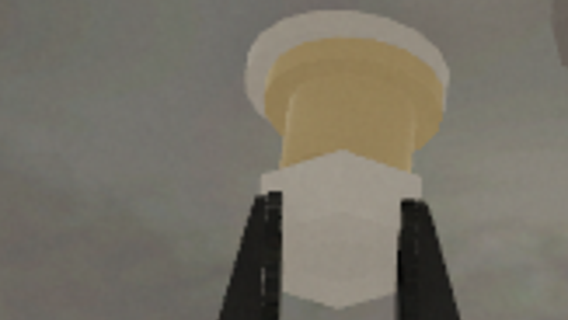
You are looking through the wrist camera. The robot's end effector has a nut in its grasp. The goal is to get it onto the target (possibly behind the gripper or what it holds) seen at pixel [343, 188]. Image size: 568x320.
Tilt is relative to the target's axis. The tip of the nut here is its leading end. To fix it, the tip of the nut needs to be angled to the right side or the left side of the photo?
It needs to be angled to the right side.

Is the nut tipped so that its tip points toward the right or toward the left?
Its tip points toward the left.

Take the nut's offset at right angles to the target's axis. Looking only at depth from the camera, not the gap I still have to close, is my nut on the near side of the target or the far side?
It's on the near side.

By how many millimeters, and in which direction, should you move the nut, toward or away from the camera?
5 mm away from the camera
